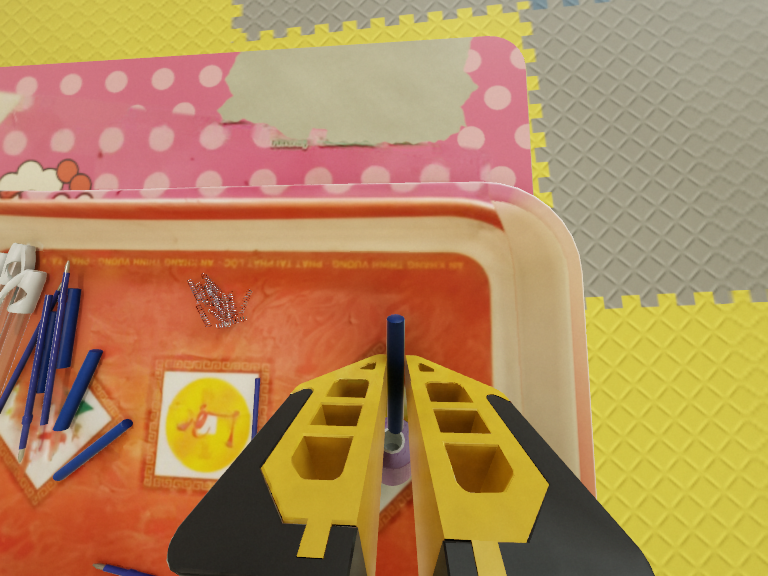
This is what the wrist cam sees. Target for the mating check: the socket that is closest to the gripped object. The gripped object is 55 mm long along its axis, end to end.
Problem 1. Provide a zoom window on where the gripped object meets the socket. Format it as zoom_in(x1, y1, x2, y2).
zoom_in(350, 370, 480, 500)
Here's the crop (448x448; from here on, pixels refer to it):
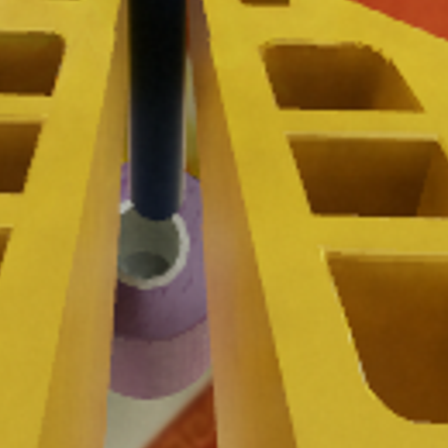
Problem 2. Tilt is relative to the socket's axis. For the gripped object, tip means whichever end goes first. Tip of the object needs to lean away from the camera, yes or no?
Yes
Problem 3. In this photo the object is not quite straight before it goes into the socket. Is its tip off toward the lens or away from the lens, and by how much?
Toward the lens, 5°
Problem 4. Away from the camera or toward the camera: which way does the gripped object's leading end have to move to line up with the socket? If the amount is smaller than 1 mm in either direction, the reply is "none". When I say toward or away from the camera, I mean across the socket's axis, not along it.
Away
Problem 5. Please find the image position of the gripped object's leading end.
(156, 198)
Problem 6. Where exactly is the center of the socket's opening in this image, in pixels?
(144, 240)
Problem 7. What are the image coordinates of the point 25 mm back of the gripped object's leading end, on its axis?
(156, 45)
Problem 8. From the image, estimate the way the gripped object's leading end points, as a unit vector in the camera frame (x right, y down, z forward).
[0.02, 0.94, 0.35]
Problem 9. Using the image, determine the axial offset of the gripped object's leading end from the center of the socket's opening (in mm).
13.3 mm
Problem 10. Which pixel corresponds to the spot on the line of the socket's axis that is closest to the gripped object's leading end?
(145, 179)
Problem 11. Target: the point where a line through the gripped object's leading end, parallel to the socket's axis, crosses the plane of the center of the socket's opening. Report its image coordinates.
(155, 260)
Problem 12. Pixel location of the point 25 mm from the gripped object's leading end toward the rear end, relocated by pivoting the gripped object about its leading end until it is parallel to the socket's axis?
(158, 60)
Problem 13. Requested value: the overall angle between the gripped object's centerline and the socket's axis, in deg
5 degrees
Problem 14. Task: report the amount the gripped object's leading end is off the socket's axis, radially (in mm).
2.9 mm
